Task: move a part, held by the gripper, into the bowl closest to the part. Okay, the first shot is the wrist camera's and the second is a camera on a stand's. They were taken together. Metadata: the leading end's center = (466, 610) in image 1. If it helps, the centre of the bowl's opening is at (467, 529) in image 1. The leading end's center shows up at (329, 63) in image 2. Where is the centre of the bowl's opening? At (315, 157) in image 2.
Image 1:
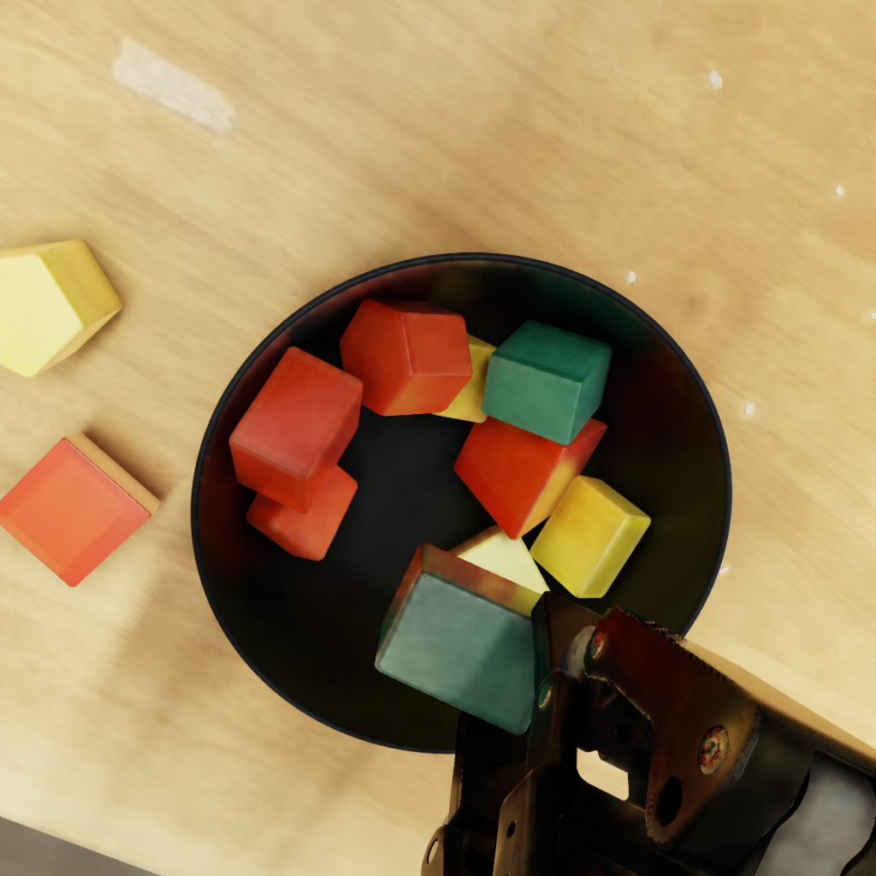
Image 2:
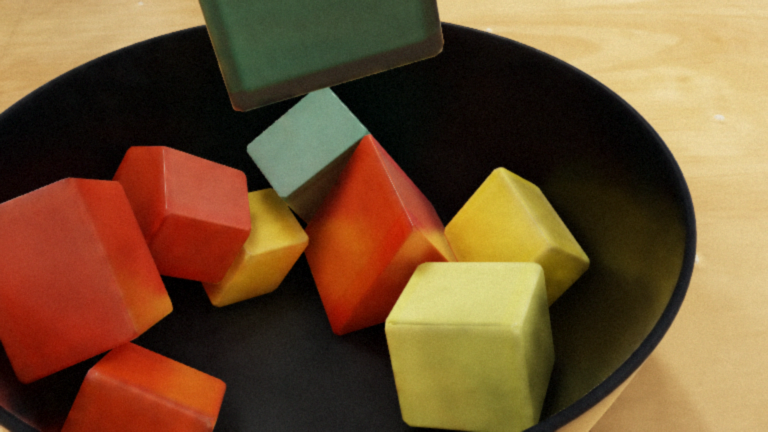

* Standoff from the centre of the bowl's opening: 30 mm
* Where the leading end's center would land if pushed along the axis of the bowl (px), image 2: (335, 184)
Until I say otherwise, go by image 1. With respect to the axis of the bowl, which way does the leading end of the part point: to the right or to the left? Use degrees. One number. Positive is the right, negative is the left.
+1
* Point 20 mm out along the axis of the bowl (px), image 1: (474, 558)
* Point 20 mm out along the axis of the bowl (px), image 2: (310, 81)
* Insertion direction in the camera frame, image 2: [0.00, 0.78, 0.63]
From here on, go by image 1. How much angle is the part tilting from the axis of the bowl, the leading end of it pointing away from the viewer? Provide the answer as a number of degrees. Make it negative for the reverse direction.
+14
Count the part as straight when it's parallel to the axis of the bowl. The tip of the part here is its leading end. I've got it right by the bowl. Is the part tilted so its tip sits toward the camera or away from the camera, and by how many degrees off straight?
Tip away from the camera, 14°
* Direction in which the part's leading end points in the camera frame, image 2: [0.20, 0.83, 0.52]
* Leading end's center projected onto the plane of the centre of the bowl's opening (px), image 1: (456, 562)
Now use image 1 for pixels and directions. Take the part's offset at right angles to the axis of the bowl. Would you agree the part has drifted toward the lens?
No
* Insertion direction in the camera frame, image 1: [-0.07, -0.31, 0.95]
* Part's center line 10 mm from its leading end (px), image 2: (317, 13)
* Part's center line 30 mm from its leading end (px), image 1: (470, 646)
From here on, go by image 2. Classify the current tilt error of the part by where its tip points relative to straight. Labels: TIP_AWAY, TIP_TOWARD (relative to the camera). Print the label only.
TIP_TOWARD
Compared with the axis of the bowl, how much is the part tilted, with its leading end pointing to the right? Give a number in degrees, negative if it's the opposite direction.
+11
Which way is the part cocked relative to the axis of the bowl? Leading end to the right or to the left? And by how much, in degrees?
Right, 11°
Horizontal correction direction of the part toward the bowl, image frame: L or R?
L
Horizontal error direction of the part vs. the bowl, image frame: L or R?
R
